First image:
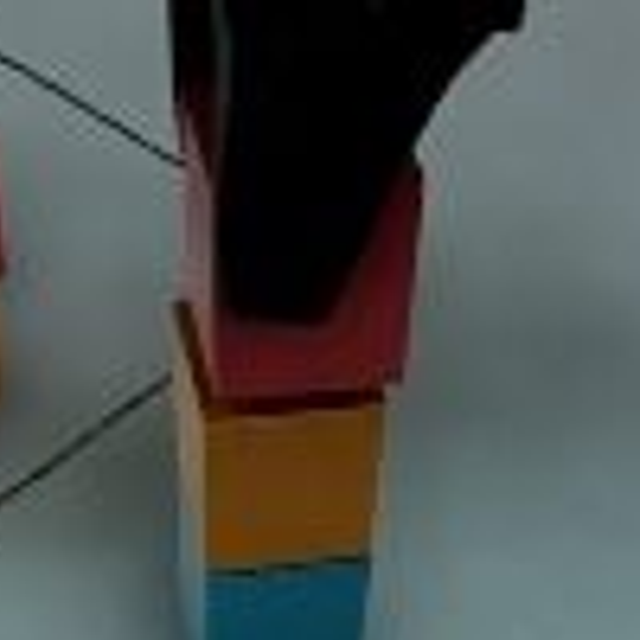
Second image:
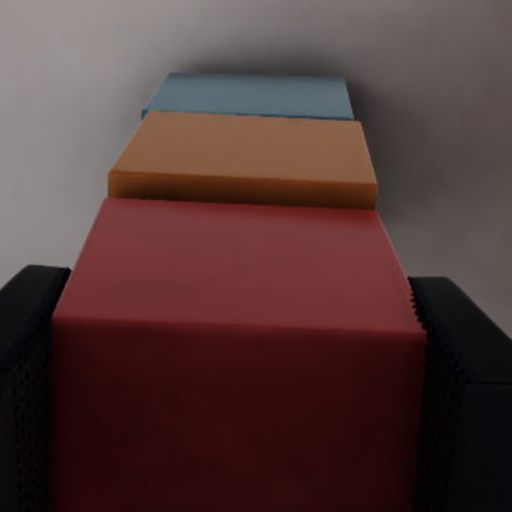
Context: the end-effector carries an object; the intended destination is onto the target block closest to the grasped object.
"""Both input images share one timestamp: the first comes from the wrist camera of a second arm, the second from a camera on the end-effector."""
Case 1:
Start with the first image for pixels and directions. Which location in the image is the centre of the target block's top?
(278, 350)
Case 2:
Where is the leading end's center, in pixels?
(292, 337)
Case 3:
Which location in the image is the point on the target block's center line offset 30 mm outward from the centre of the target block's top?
(284, 207)
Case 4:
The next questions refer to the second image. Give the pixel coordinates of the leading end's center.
(234, 331)
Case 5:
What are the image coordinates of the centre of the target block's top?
(236, 304)
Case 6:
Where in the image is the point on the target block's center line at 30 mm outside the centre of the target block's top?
(220, 410)
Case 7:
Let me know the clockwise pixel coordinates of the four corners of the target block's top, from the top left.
(104, 169), (380, 183), (362, 432), (102, 416)
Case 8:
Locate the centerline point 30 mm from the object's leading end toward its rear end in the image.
(233, 447)
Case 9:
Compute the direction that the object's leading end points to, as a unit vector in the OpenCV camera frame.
[-0.02, -0.21, 0.98]
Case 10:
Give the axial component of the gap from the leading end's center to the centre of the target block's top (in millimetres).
2.8 mm
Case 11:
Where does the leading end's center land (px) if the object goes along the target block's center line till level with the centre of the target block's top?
(235, 323)
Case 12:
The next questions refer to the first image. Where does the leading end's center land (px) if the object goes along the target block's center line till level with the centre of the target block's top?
(292, 349)
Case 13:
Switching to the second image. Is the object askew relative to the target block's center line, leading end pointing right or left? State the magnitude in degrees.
Left, 4°
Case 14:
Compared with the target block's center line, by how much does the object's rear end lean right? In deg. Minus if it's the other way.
4
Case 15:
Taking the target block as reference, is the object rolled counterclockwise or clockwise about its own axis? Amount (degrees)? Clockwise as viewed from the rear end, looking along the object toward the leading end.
Clockwise, 1°
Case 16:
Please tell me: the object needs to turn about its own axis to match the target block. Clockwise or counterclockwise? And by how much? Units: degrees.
Counterclockwise, 1°
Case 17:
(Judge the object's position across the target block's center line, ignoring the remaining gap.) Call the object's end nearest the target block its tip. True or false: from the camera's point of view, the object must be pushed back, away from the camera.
False
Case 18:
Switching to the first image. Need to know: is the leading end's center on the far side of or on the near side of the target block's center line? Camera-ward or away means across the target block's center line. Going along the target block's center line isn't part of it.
Far side
